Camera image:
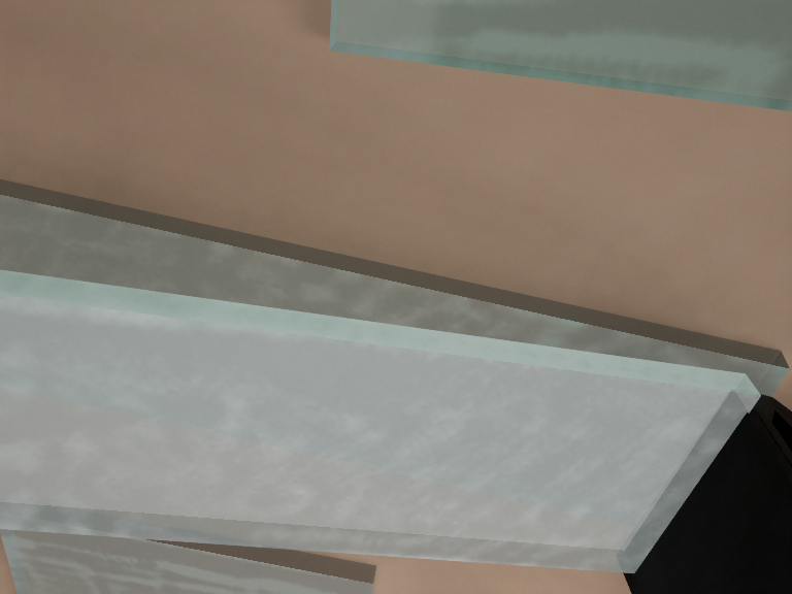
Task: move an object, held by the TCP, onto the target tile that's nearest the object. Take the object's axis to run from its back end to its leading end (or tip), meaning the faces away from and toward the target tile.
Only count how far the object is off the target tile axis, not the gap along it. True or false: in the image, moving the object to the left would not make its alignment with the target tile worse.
False
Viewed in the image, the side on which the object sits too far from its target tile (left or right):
Left
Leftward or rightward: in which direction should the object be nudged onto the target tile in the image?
Rightward
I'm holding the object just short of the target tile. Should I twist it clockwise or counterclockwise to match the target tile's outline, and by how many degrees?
Counterclockwise, 3.7 degrees.
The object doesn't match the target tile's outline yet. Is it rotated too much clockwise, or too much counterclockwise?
It's rotated too much clockwise.
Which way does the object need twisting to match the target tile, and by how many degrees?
Counterclockwise, 3.7°
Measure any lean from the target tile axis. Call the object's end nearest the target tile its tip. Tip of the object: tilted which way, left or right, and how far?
12.9° to the left
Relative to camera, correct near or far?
Far
